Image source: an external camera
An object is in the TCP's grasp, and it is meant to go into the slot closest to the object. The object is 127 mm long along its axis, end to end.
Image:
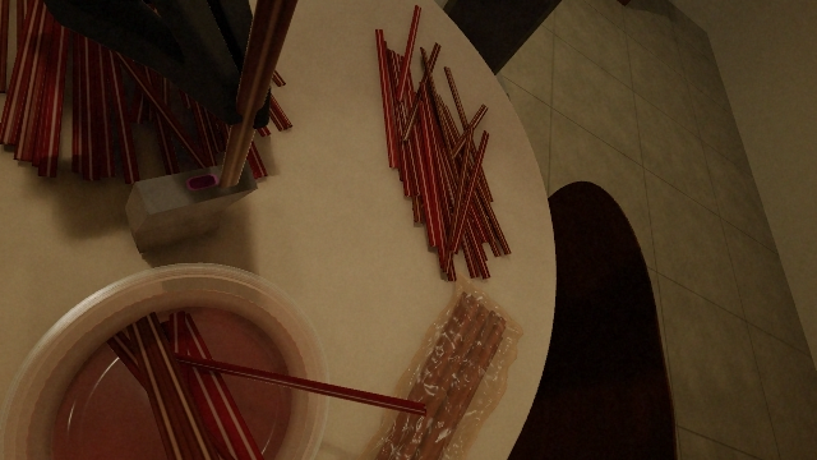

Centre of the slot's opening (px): (202, 182)
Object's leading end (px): (228, 184)
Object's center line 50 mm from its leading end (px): (247, 113)
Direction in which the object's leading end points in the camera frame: [-0.47, 0.22, 0.85]
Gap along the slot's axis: 3.7 mm
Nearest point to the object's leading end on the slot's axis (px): (204, 179)
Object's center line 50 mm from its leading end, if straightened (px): (283, 141)
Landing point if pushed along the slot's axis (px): (225, 186)

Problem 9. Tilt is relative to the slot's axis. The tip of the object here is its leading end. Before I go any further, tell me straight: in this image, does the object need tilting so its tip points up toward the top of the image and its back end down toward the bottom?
Yes

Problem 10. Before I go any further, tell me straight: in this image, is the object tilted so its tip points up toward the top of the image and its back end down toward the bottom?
No

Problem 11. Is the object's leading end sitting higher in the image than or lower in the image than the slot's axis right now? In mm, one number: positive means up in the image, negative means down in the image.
-0.5
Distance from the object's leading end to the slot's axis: 7.1 mm
